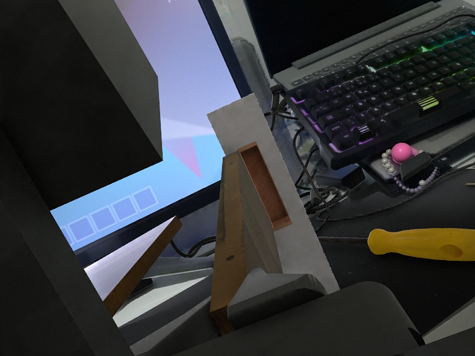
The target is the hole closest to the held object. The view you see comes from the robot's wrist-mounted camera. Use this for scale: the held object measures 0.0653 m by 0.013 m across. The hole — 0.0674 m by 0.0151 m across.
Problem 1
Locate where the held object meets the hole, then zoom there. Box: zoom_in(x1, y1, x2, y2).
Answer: zoom_in(140, 80, 350, 290)
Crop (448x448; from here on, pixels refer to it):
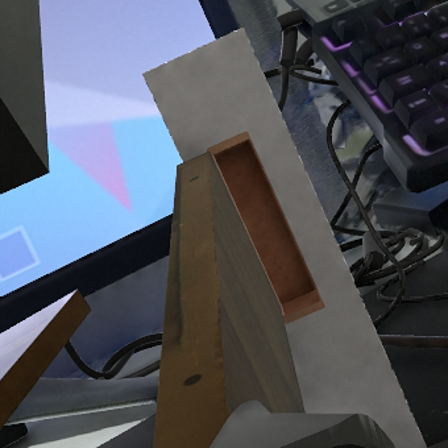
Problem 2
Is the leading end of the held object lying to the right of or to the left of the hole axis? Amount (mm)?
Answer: Left, 14 mm
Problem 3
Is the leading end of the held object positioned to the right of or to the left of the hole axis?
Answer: Left
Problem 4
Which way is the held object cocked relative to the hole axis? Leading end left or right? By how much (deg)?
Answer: Left, 1.0 degrees
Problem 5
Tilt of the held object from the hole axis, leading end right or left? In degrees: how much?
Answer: Left, 1.0 degrees
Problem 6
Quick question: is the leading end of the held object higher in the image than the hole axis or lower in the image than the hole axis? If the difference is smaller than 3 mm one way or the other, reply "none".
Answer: none
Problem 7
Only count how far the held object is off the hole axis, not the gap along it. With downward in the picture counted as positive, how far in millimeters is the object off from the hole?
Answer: +1 mm
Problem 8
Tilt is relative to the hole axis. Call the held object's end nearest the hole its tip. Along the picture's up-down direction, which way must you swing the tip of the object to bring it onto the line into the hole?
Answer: Downward
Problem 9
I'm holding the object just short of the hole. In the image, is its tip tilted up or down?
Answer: Up
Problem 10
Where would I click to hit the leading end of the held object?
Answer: (229, 237)
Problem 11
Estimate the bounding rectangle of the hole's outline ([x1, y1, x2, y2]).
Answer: [211, 138, 320, 316]
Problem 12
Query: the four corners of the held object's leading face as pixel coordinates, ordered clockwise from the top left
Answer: (176, 165), (209, 150), (281, 307), (249, 320)
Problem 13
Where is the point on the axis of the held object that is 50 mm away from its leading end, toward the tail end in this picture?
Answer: (235, 286)
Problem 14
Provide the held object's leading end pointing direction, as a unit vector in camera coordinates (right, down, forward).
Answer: [-0.01, -0.28, 0.96]
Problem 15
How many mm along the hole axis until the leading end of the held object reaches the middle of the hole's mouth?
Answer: Hard to tell from nearly end-on: about 1 to 38 mm. A look from the side would help.
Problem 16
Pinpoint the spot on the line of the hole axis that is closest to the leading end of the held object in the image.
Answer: (268, 234)
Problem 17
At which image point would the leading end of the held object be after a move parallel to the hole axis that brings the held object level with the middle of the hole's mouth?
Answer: (229, 232)
